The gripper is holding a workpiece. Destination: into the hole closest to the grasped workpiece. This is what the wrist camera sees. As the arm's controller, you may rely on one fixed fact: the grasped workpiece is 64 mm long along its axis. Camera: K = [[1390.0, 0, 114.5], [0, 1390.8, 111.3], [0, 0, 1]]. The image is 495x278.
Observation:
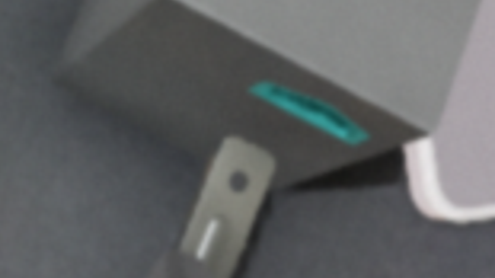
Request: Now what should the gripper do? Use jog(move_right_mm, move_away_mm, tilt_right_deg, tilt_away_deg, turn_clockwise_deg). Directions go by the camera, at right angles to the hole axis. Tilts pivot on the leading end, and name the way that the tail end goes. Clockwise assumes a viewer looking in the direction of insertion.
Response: jog(4.8, 0.3, 1, -8, 0)
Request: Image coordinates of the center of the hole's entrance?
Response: (313, 111)
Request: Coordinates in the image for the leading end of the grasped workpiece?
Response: (250, 144)
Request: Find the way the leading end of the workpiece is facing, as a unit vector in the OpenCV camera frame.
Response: [0.38, -0.91, 0.18]
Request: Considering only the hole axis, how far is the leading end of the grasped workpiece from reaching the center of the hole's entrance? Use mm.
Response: 6 mm
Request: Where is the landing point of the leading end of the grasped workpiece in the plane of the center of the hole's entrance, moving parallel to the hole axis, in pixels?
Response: (270, 94)
